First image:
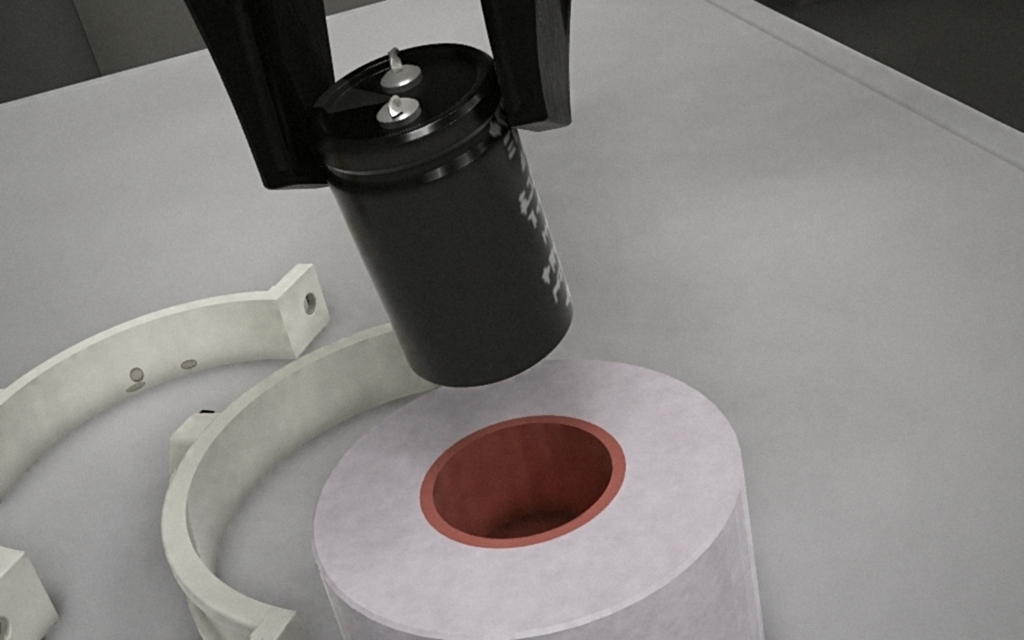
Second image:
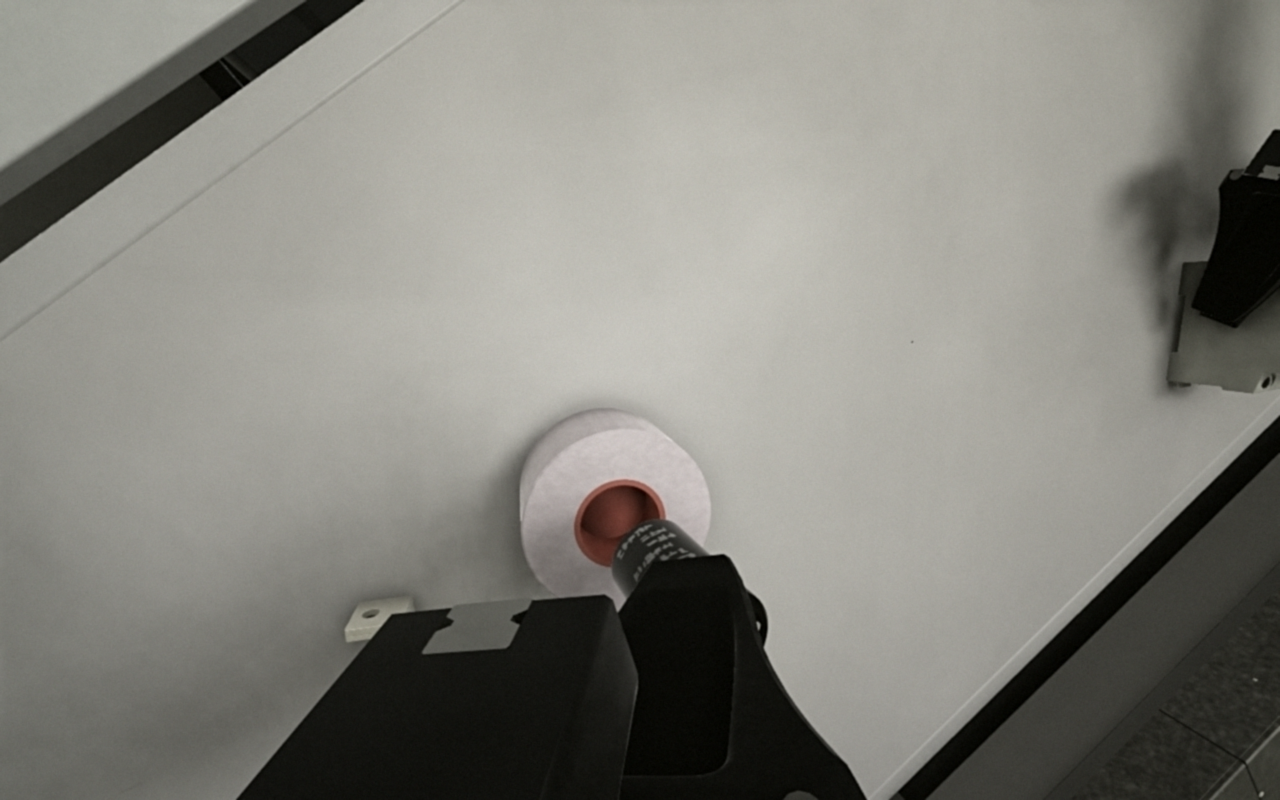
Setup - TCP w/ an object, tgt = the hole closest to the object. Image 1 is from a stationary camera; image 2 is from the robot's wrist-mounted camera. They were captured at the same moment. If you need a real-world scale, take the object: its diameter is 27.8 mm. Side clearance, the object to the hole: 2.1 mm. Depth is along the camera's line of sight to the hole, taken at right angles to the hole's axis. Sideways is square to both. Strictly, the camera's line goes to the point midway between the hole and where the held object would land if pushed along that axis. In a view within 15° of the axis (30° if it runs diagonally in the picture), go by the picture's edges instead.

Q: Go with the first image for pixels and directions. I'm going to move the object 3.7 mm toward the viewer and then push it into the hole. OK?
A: Not yet. That move goes the wrong way. Tilt the object's back end 6 degrees to the right and 7 degrees away from the viewer, pivoting on its leading end. Shift the object 3.7 mm away from the viewer. Then slide it straight in.
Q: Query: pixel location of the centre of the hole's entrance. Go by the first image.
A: [521, 477]
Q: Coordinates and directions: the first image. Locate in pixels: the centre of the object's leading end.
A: [490, 332]
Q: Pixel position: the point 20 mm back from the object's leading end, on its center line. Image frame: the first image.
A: [452, 231]
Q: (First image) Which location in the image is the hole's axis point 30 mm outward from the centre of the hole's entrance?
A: [486, 331]
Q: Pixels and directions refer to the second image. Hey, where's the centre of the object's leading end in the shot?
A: [649, 557]
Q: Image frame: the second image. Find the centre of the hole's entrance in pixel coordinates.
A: [620, 524]
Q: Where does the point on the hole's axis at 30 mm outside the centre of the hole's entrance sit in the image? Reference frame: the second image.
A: [639, 562]
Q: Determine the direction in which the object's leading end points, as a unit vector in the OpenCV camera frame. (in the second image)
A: [-0.40, -0.19, 0.90]
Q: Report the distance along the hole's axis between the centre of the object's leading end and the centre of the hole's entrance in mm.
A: 31.8 mm
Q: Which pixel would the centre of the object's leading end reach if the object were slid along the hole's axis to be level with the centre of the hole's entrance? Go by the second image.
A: [628, 517]
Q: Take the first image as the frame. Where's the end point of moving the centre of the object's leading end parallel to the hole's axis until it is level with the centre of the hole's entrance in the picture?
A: [527, 489]
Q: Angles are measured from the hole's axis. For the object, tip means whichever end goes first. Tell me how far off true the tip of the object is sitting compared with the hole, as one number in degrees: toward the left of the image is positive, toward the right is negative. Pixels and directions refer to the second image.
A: 7°
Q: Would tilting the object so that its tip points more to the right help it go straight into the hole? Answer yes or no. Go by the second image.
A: yes
